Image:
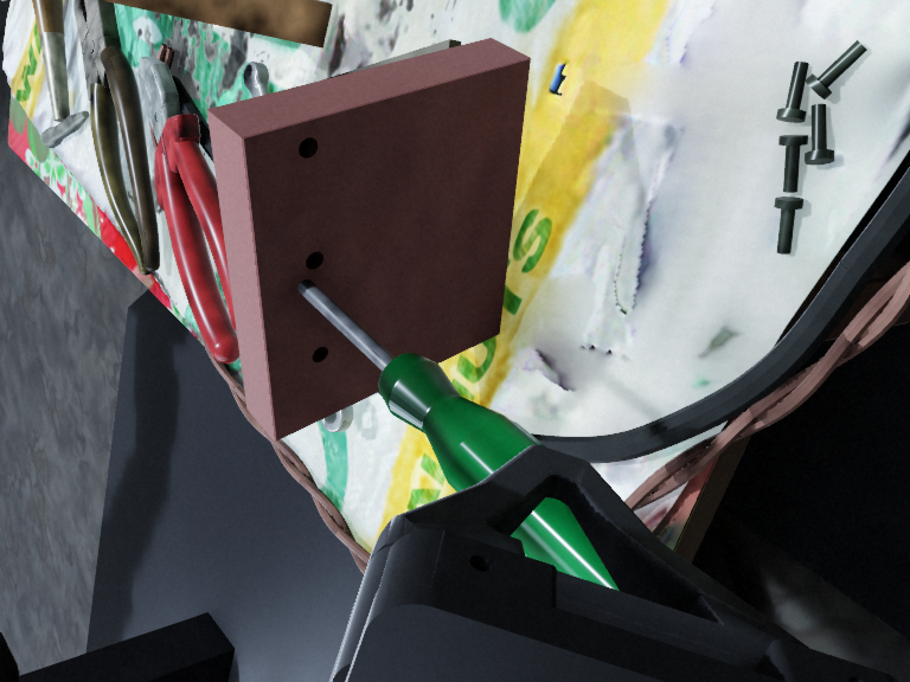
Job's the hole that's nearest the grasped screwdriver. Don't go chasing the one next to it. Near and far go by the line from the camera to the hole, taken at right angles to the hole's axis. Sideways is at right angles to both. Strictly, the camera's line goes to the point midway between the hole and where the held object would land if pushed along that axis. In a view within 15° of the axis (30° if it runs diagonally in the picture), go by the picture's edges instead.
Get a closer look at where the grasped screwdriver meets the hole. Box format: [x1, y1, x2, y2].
[260, 210, 400, 350]
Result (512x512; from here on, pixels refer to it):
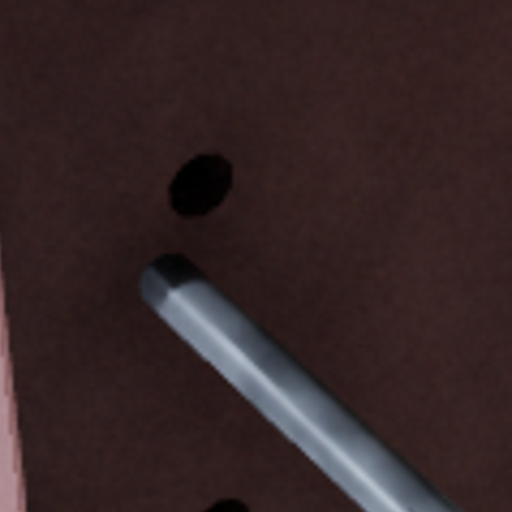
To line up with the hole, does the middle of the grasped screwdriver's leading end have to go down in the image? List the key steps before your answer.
Leading end at [162, 276], hole at [201, 185]
Gap along the axis ≈ 1.4 mm
Pushed straight in, it lands at [154, 267]
Its miss has a component of 92.3 px down in the image
Scale that way ≈ 12.07 px/mm
Offset = 92.3 / 12.07 = 7.6 mm
Answer: no
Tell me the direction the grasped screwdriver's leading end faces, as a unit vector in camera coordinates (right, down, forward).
[-0.62, -0.52, 0.59]
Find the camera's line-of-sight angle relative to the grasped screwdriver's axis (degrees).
44°
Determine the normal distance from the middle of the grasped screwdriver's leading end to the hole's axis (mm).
8.0 mm
